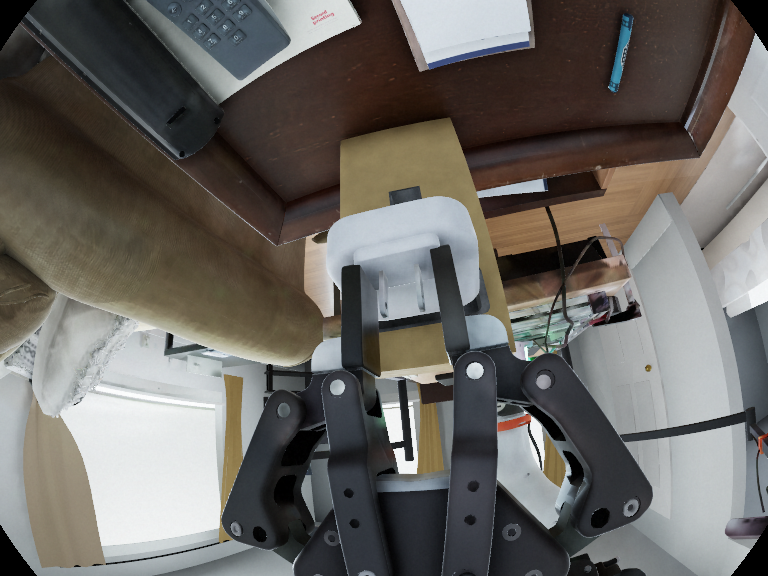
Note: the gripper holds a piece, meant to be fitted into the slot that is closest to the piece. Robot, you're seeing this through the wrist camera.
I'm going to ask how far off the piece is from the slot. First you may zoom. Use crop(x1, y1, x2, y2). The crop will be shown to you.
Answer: crop(310, 170, 560, 420)
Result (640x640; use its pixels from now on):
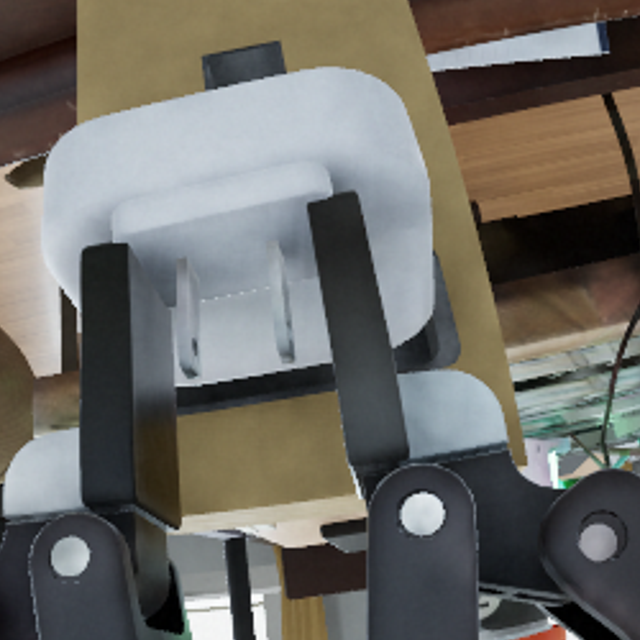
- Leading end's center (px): [278, 327]
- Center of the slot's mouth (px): [282, 333]
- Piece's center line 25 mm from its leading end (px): [254, 264]
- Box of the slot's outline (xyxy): [132, 253, 443, 413]
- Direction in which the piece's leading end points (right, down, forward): [0.26, 0.46, 0.85]
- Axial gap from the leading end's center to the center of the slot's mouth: 11 mm
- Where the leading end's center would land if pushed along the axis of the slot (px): [284, 344]
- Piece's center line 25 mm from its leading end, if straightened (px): [260, 278]
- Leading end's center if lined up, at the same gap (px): [275, 315]
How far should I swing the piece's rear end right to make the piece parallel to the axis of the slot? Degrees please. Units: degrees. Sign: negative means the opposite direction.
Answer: 0
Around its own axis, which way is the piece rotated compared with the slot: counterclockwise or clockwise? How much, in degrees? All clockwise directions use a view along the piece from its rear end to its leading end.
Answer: 0°
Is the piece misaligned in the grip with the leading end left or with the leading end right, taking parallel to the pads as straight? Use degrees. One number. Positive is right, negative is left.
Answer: 0
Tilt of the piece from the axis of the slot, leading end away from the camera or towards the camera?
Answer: Towards
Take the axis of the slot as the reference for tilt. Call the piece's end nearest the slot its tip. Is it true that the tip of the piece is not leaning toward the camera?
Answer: No
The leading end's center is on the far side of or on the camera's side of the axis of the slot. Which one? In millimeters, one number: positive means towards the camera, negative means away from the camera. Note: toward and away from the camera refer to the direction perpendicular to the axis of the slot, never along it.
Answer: 3
